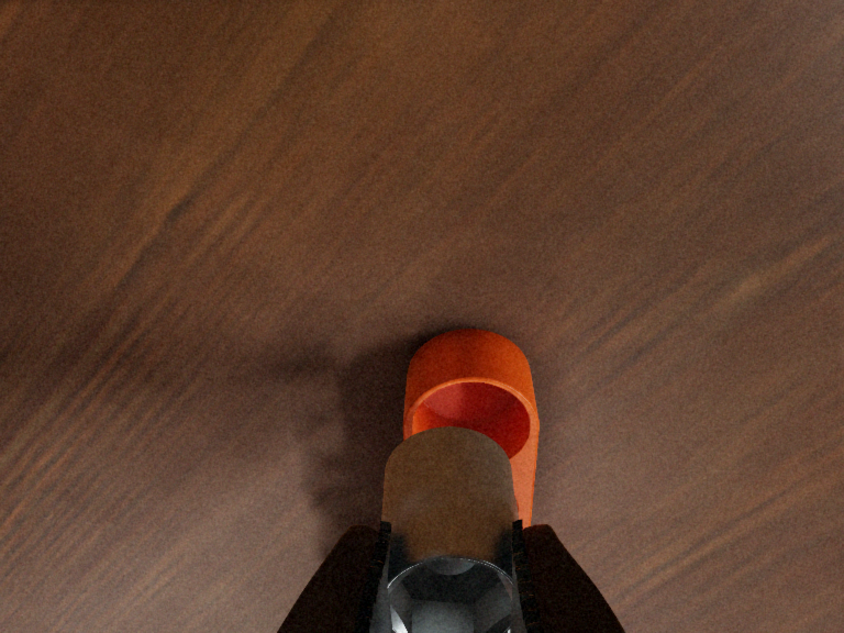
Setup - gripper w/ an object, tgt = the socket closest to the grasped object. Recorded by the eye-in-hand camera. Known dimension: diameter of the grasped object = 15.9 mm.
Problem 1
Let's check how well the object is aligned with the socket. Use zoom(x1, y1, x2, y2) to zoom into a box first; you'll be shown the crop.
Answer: zoom(290, 233, 690, 633)
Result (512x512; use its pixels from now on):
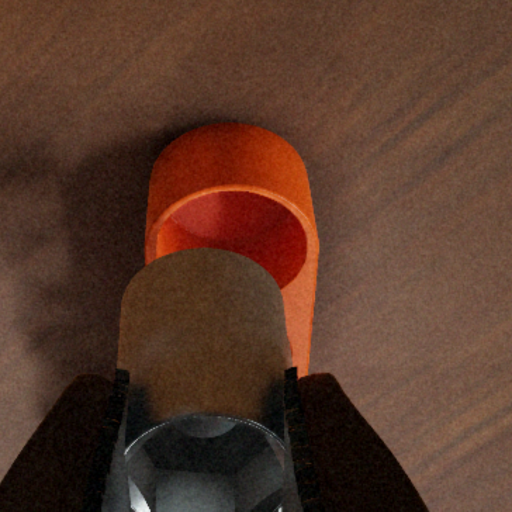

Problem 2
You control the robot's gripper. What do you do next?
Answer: Tilt the object's tail end 2.7 degrees away from the camera, pivoting on its leading end. Shift the object 3.1 mm right and 3.0 mm away from the camera. Then slide it straight in.
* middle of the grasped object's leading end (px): (202, 307)
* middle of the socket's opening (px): (231, 249)
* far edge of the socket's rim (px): (232, 303)
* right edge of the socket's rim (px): (306, 247)
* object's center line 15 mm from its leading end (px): (205, 425)
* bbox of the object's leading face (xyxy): [121, 244, 283, 365]
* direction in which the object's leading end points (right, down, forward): [0.00, -0.54, 0.84]
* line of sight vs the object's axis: 42.4 degrees
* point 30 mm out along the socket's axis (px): (242, 486)
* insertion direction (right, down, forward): [0.01, -0.58, 0.82]
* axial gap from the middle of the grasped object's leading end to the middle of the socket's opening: 11.5 mm
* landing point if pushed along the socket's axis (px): (201, 229)
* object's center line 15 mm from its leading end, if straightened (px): (203, 431)
